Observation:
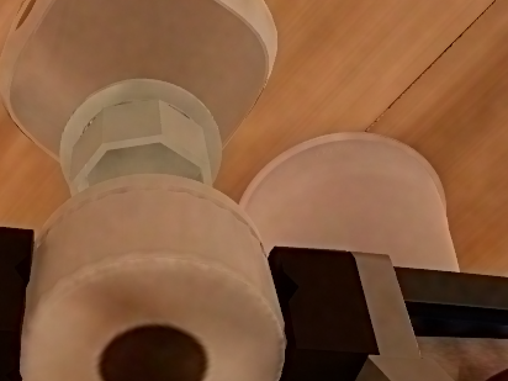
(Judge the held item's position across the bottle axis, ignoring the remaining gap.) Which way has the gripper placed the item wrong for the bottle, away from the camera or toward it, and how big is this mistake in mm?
Toward the camera, 9.0 mm.
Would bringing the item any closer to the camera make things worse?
Yes
